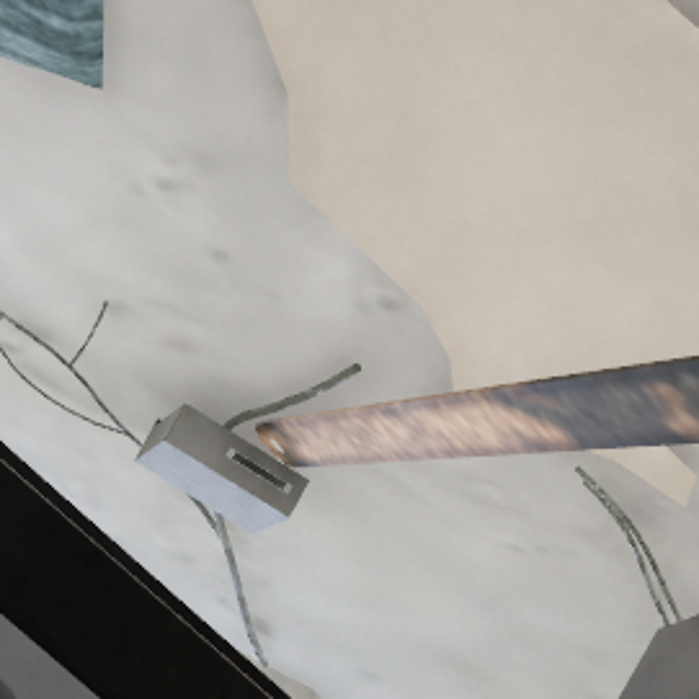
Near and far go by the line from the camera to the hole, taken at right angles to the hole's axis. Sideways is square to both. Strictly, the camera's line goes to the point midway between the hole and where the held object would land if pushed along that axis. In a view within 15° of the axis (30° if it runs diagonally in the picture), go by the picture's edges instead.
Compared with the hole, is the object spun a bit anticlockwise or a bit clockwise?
clockwise
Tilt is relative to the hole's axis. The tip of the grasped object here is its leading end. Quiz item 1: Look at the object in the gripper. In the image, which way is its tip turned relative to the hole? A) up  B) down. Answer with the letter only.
A
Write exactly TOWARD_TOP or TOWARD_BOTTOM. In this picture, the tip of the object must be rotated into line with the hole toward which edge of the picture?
TOWARD_BOTTOM
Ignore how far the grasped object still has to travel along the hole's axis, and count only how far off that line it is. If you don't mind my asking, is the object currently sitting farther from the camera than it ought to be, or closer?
farther
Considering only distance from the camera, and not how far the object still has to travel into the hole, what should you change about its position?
Move it closer to the camera
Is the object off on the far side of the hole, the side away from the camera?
Yes
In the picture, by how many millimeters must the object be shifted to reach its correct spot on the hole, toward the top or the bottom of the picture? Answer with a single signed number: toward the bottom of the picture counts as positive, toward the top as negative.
+3.7 mm
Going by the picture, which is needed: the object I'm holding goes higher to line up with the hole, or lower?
lower
